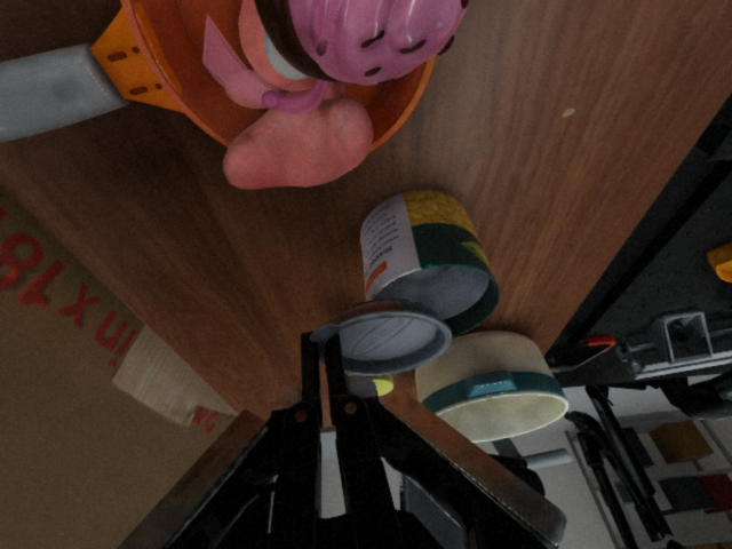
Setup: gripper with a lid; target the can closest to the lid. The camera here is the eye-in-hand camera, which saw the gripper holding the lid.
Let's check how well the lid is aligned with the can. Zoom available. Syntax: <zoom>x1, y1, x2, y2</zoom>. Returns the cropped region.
<zoom>290, 100, 700, 510</zoom>
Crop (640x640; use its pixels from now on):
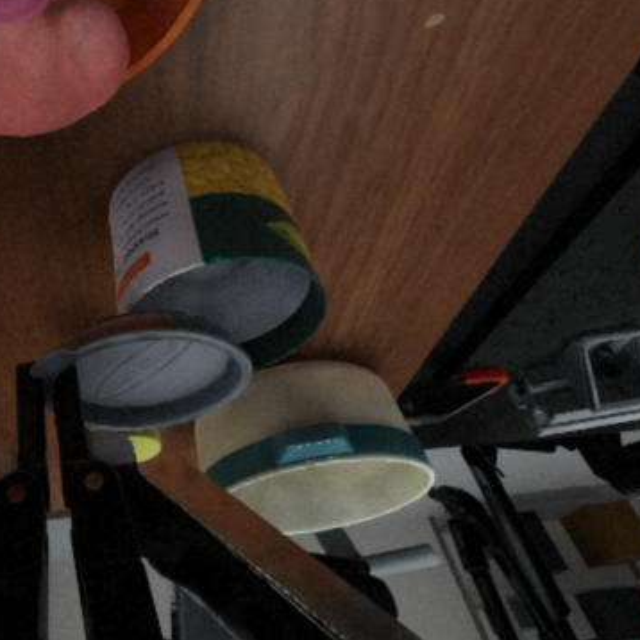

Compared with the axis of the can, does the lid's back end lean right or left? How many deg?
0 degrees

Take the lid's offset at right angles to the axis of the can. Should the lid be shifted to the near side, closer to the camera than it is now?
Yes

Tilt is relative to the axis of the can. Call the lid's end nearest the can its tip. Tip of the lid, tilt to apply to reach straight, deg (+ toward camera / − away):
-2°

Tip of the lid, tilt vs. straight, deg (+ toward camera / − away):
2°

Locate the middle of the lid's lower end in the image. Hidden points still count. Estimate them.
(142, 363)

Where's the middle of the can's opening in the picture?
(222, 326)

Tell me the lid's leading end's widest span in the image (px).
189 px

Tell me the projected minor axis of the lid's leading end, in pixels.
94 px

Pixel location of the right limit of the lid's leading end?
(236, 347)

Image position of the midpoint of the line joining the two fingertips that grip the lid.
(47, 382)

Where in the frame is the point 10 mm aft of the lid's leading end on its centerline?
(145, 391)

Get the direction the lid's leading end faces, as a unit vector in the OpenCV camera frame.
[-0.08, -0.76, 0.64]

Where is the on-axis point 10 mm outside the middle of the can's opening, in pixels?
(229, 353)

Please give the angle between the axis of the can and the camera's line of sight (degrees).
56 degrees

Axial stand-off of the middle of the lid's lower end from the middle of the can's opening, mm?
4.7 mm

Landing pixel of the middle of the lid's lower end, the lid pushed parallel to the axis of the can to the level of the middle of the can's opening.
(140, 350)

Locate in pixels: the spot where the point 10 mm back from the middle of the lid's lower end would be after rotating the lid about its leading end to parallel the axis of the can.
(145, 390)
